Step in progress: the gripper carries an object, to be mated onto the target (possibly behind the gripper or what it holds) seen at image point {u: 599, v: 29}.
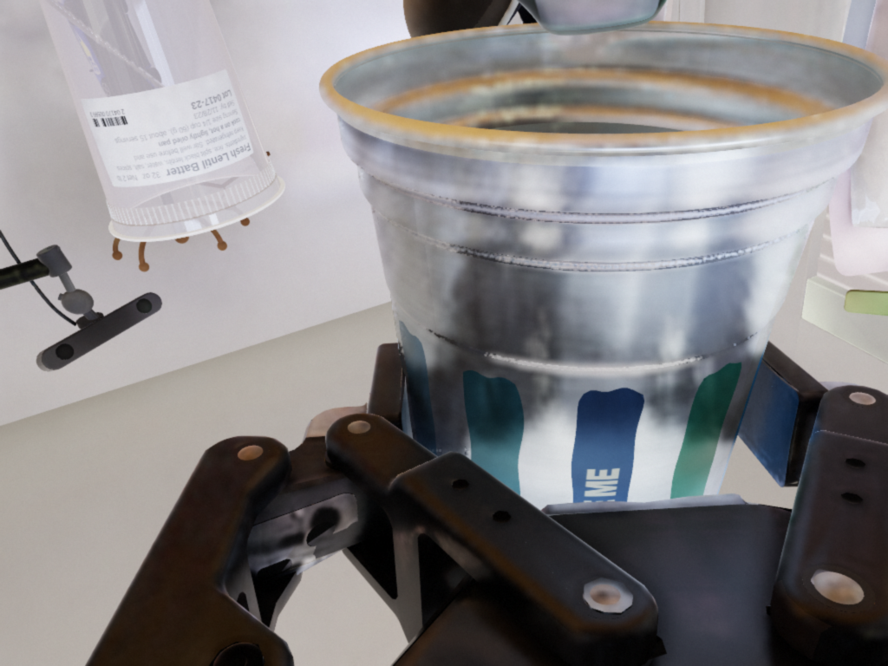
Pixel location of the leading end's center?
x=589, y=58

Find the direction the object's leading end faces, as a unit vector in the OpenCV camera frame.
[-0.04, -0.84, -0.53]

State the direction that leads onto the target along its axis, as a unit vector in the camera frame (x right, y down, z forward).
[-0.15, -0.84, -0.52]

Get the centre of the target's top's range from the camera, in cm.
12.4 cm

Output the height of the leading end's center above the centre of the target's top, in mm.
5.5

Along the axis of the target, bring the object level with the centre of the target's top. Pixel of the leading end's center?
x=588, y=24

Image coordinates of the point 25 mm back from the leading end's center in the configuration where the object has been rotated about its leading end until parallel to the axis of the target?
x=594, y=191

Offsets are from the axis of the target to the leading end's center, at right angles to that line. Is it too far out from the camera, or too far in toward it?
Too far out from the camera, 6.4 mm.

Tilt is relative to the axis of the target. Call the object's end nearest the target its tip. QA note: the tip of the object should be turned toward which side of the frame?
Left

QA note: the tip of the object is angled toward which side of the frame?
Right
